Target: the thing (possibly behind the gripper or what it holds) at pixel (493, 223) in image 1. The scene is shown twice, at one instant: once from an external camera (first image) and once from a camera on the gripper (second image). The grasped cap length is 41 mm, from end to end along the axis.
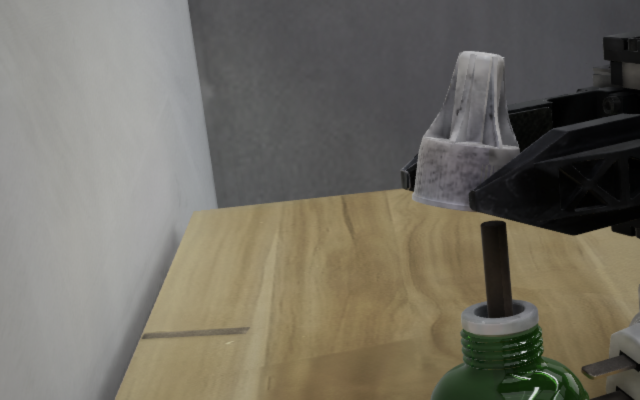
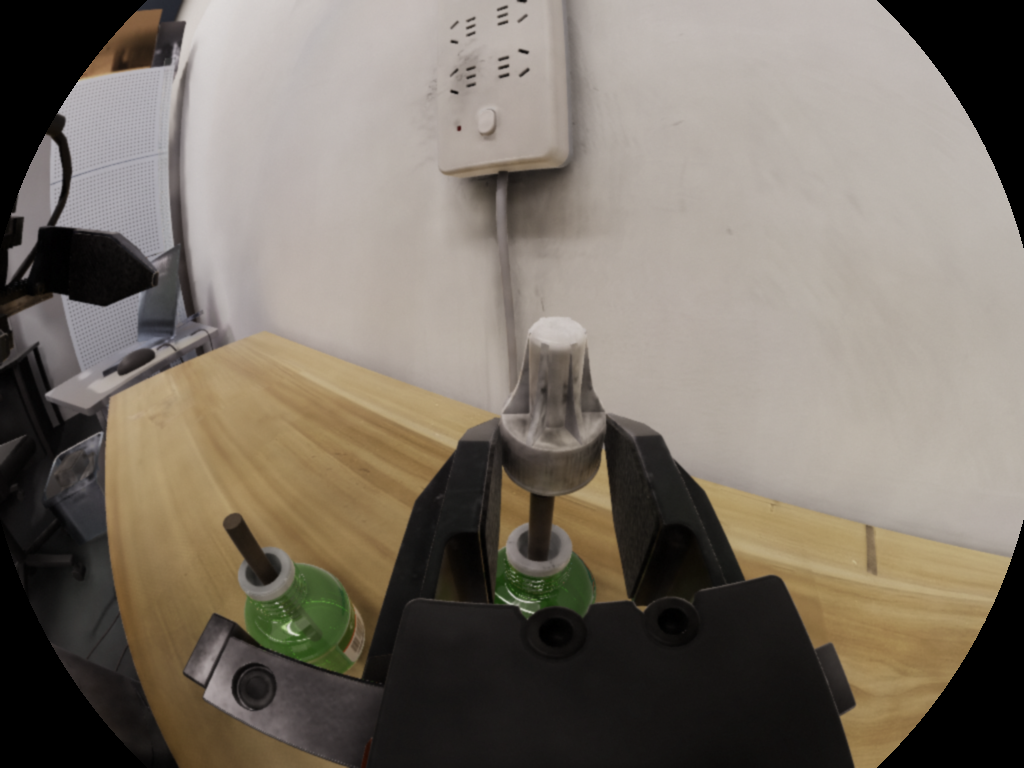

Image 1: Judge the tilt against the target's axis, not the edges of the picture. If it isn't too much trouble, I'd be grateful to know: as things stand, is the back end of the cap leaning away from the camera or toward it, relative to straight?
Away
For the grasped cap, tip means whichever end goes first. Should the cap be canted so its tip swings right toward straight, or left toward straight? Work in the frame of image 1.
Right
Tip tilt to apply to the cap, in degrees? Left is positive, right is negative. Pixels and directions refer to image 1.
-12°
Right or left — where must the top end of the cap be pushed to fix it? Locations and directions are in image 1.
It must be pushed to the left.
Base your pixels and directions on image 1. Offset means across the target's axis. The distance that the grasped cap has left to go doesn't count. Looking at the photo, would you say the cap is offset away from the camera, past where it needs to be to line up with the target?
No
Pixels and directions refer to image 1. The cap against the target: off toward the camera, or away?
toward the camera
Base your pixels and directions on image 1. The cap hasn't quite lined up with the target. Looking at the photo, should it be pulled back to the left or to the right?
It should be pulled back to the right.
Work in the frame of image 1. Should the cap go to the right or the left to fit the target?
It should go to the right.
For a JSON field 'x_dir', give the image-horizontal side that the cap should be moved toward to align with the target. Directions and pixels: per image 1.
right
